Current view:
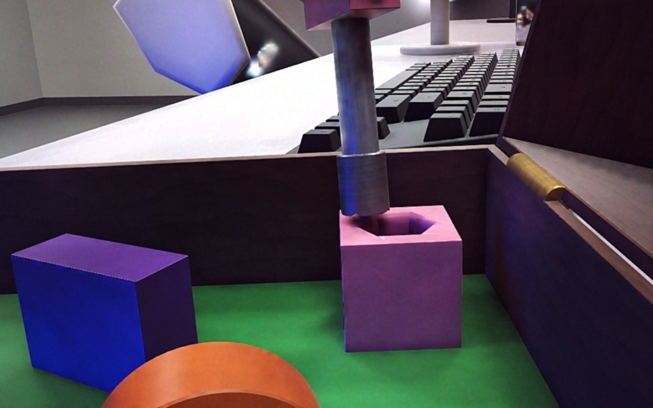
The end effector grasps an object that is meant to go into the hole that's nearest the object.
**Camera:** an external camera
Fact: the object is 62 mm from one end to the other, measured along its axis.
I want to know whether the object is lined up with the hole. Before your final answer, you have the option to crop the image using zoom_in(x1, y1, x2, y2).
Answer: zoom_in(220, 30, 490, 300)
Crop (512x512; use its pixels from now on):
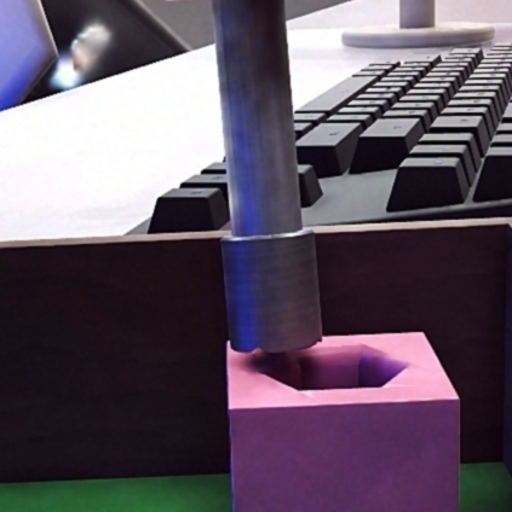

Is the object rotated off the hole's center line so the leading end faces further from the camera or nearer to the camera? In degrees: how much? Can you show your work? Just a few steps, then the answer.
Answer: If it were straight, the object would be seen about 73° from end-on
It's seen about 81° from end-on
Its rear end leans 81 - 73 = 8° further from the camera, so its leading end points nearer to the camera
So: 8 deg nearer

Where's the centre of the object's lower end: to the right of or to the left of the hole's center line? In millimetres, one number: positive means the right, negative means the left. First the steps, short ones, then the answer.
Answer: Leading end at [276, 345], hole at [333, 366]
Gap along the axis ≈ 2.1 mm
Pushed straight in, it lands at [277, 361]
Its miss has a component of 55.9 px to the left
Scale that way ≈ 8.17 px/mm
Offset = 55.9 / 8.17 = 6.8 mm
So: -6.8

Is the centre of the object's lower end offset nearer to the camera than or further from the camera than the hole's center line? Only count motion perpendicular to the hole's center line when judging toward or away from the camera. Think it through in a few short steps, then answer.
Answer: Leading end at [276, 345], hole at [333, 366]
Gap along the axis ≈ 2.1 mm
Pushed straight in, it lands at [277, 361]
Its miss has a component of 6.8 px further from the camera
Scale that way ≈ 2.54 px/mm
Offset = 6.8 / 2.54 = 2.7 mm
So: further

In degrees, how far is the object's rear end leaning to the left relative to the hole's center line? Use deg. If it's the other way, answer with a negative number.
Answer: 3

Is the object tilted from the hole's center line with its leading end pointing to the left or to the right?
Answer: right

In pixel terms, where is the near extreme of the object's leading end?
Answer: [275, 353]

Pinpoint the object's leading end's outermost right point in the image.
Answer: [322, 342]

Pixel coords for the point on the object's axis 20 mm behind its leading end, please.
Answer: [263, 183]

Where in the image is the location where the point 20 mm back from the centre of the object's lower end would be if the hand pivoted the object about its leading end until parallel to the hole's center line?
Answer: [271, 185]
